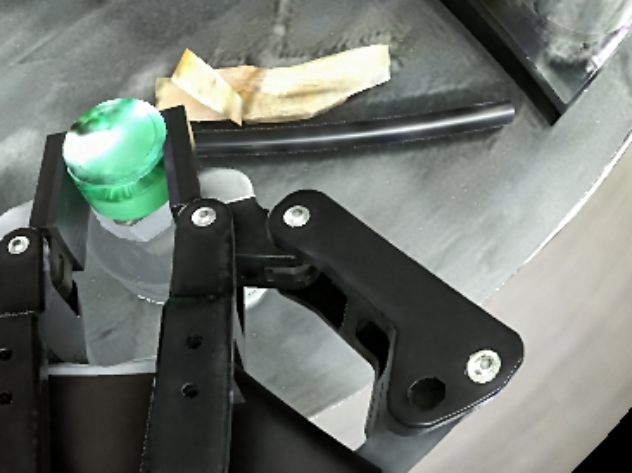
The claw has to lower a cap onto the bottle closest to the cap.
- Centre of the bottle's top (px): (125, 194)
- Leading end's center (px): (131, 176)
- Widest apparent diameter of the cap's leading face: 101 px
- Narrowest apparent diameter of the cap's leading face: 80 px
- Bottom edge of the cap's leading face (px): (129, 220)
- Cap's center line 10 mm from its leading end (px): (122, 158)
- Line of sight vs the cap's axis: 36 deg
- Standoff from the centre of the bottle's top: 7.9 mm
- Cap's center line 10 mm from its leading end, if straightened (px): (120, 164)
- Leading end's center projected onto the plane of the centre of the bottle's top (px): (139, 184)
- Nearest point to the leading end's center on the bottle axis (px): (117, 186)
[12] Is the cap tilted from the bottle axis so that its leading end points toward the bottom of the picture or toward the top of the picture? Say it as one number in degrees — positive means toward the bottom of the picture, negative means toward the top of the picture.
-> +12
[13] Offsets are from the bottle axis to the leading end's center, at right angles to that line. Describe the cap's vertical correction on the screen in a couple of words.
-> Move it down
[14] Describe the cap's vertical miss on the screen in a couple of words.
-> Too far up
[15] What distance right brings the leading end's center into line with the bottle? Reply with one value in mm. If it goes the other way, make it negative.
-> -4.4
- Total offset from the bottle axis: 5.1 mm
